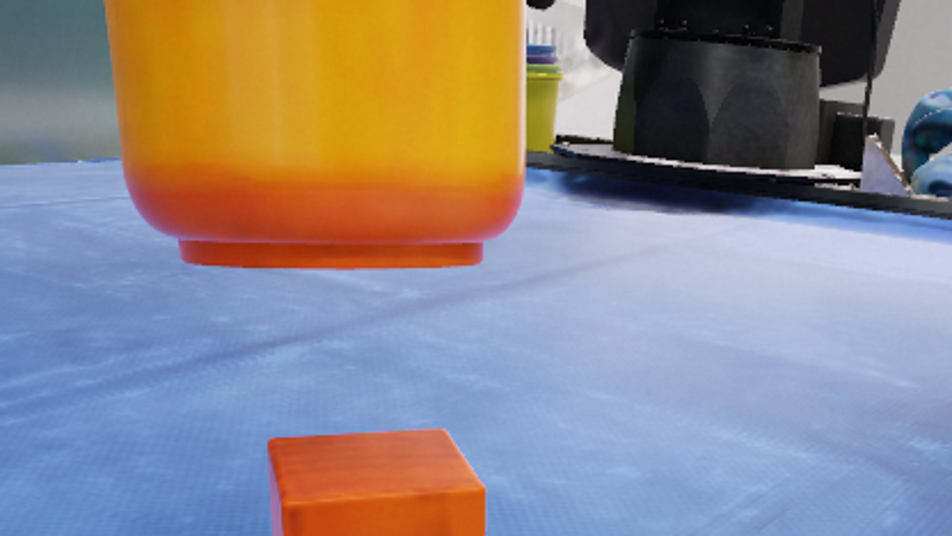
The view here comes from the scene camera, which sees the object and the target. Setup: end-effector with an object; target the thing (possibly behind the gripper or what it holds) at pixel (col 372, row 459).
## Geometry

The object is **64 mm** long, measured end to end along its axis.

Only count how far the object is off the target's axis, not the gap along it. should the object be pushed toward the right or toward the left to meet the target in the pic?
toward the right
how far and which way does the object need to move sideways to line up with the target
3.7 mm right
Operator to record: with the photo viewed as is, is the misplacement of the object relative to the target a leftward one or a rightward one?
Leftward
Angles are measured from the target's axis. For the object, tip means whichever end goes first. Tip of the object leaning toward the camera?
Yes
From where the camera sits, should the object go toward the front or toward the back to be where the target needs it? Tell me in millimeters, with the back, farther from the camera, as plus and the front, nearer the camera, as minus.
-8.1 mm
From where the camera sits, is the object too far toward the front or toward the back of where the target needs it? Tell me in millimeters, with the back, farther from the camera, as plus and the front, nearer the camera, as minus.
+8.1 mm
